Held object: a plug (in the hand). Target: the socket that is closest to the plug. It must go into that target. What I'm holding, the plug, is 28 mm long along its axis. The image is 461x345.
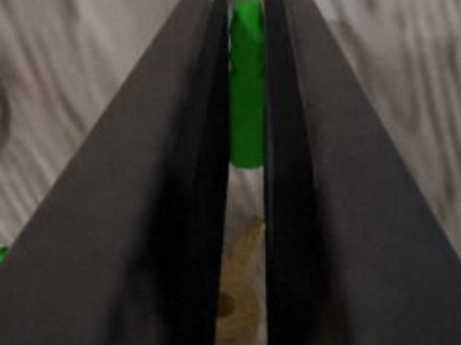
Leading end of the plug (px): (248, 159)
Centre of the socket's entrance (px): (216, 303)
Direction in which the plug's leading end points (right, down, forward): [-0.02, 0.91, 0.41]
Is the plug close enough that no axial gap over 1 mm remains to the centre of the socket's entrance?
No
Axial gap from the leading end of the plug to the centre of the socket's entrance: 32.0 mm
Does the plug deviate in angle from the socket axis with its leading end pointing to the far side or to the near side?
Far side
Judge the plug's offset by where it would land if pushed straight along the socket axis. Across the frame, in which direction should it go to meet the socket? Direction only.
left
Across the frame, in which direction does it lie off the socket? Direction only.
right
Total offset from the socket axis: 1.6 mm
